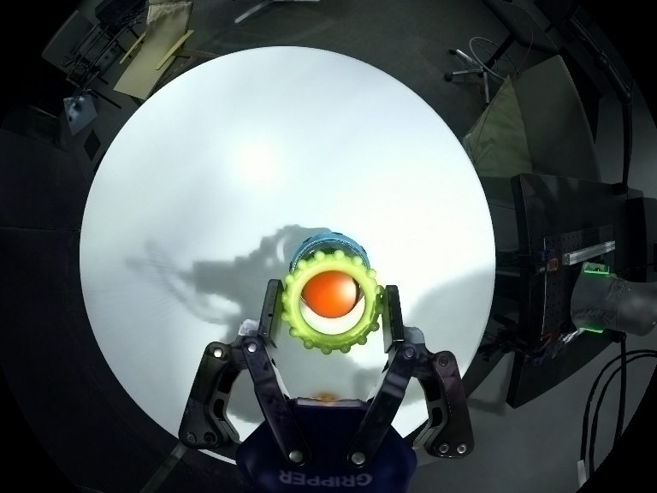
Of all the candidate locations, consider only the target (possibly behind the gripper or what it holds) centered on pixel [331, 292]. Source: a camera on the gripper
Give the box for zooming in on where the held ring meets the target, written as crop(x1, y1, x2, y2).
crop(260, 210, 400, 350)
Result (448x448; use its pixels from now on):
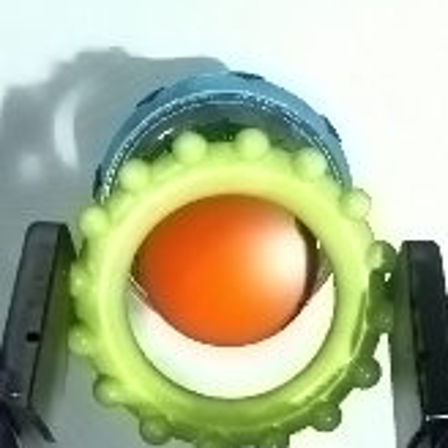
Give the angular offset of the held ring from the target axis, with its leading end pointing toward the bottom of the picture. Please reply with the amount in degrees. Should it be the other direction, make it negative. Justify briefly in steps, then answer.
Leading end at [230, 293]
10 mm back along its center line: [231, 300]
If it were straight, that would be at [230, 304]
The difference has a component of 3.9 px toward the top of the picture
At about 4.93 px/mm, that's 3.9 / 4.93 = 0.8 mm
Its back end leans asin(0.8 / 10) = 5° that way, so its leading end points toward the bottom of the picture
Answer: +5
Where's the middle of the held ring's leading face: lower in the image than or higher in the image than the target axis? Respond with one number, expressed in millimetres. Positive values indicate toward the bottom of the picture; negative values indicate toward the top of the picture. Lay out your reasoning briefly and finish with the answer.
Leading end at [230, 293], target at [229, 263]
Gap along the axis ≈ 8.4 mm
Pushed straight on, it lands at [229, 285]
Its miss has a component of 21.6 px toward the bottom of the picture
Scale that way ≈ 4.45 px/mm
Offset = 21.6 / 4.45 = 4.9 mm
Answer: +4.9
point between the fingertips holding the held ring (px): [233, 229]
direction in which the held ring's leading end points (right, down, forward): [0.00, 0.08, 1.00]
